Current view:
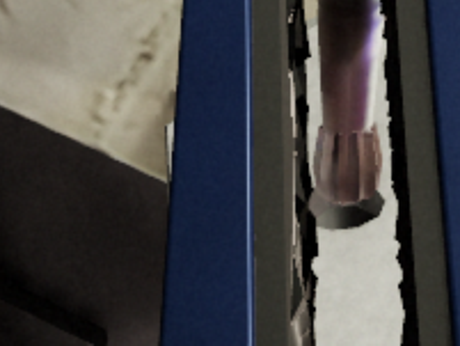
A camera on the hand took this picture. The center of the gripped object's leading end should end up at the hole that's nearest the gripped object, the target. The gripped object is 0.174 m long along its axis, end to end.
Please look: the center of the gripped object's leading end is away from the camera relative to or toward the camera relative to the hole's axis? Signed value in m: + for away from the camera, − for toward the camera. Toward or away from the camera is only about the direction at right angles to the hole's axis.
-0.0058

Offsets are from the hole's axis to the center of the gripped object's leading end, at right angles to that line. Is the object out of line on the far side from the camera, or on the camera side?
On the camera side, 5.8 mm.

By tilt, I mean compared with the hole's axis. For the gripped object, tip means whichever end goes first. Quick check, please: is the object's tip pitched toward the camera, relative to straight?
Yes

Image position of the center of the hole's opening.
(341, 202)

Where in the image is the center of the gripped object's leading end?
(348, 197)

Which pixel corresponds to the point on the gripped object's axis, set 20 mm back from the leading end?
(342, 108)

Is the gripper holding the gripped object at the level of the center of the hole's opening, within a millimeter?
No

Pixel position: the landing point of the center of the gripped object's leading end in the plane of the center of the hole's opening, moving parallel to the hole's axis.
(354, 245)

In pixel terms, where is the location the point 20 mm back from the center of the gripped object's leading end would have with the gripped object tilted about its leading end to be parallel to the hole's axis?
(341, 139)
